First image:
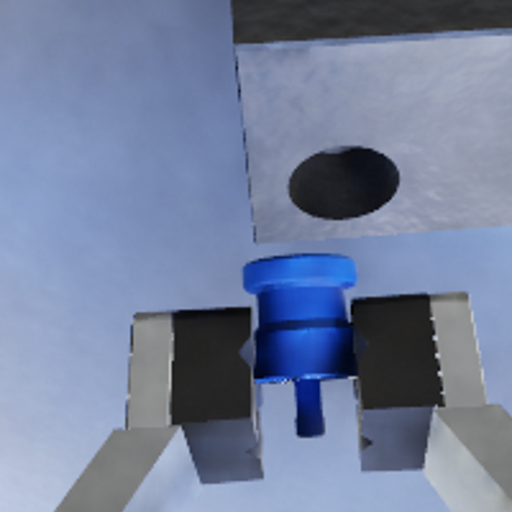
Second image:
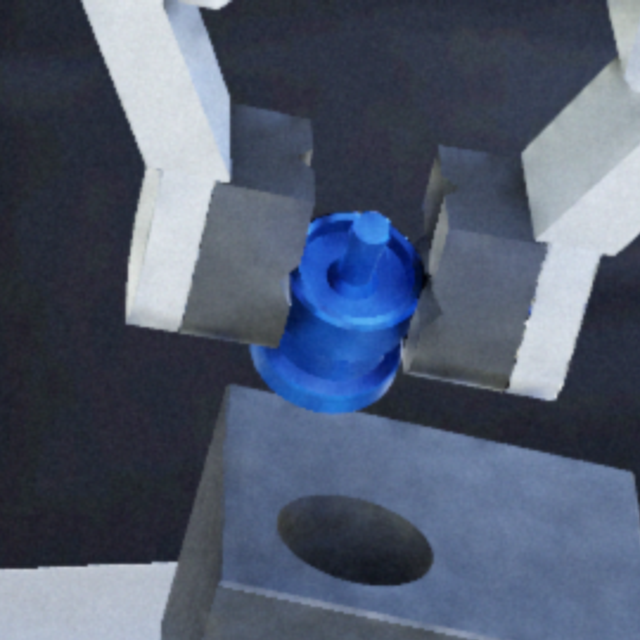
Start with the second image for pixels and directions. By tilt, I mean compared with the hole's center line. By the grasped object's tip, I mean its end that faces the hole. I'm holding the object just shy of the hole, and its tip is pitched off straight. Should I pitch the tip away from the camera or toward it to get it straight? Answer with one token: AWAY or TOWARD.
TOWARD

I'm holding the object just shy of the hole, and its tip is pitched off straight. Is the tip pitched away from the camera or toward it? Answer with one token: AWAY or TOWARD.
AWAY

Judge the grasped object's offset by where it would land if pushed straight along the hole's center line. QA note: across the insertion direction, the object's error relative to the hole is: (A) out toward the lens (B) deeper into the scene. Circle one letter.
B

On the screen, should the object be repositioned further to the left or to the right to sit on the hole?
It should be repositioned further to the right.

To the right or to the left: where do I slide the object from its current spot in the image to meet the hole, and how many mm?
To the right, 8.3 mm
